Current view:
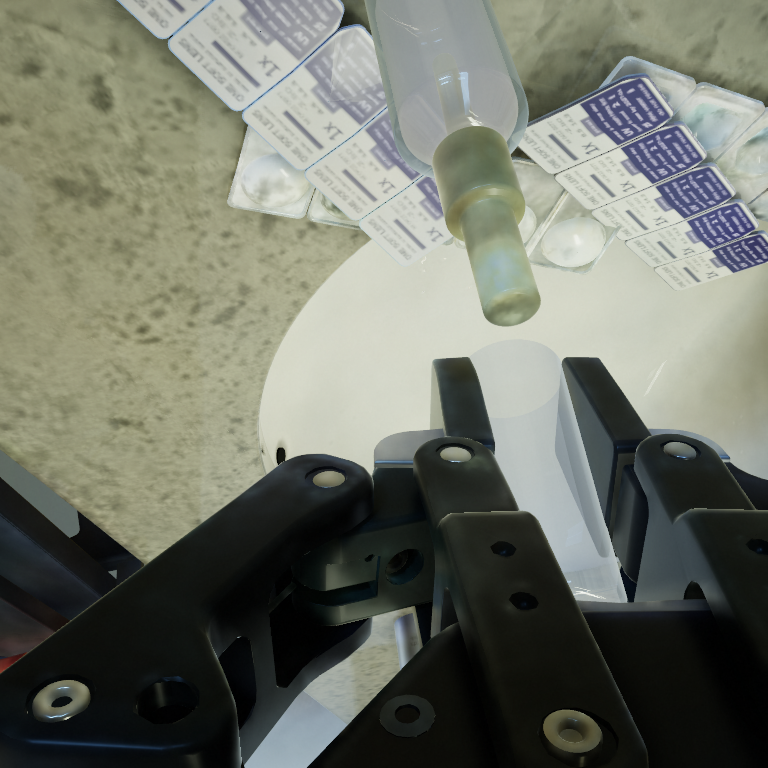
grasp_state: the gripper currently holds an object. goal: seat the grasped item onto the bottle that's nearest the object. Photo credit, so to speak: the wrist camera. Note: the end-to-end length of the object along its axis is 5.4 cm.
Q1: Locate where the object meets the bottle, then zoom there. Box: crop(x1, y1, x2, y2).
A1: crop(250, 230, 600, 580)
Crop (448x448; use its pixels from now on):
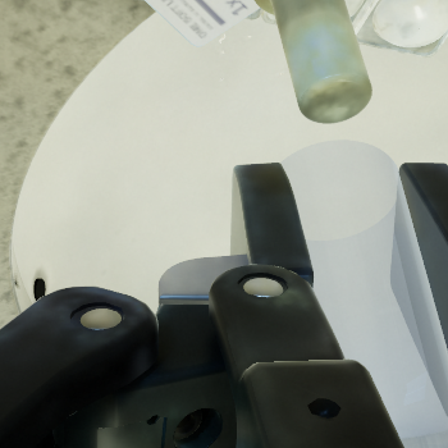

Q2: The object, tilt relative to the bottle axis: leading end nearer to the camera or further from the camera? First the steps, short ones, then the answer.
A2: Leading end at [331, 192]
30 mm back along its center line: [365, 343]
If it were straight, that would be at [376, 365]
The difference has a component of 19.9 px nearer to the camera
At about 3.32 px/mm, that's 19.9 / 3.32 = 6.0 mm
Its back end leans asin(6.0 / 30) = 12° that way, so its leading end points further from the camera
So: further

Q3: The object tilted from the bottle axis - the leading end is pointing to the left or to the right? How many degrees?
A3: right, 1 degree

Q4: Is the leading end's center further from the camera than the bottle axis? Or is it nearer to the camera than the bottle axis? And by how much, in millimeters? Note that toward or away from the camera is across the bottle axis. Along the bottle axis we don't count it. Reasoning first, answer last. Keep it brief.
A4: Leading end at [331, 192], bottle at [336, 102]
Gap along the axis ≈ 15.5 mm
Pushed straight on, it lands at [311, 115]
Its miss has a component of 5.9 px further from the camera
Scale that way ≈ 3.9 px/mm
Offset = 5.9 / 3.9 = 1.5 mm
So: further, 1.5 mm

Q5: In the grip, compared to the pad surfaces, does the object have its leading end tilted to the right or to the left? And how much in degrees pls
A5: left, 1 degree
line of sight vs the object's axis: 44 degrees
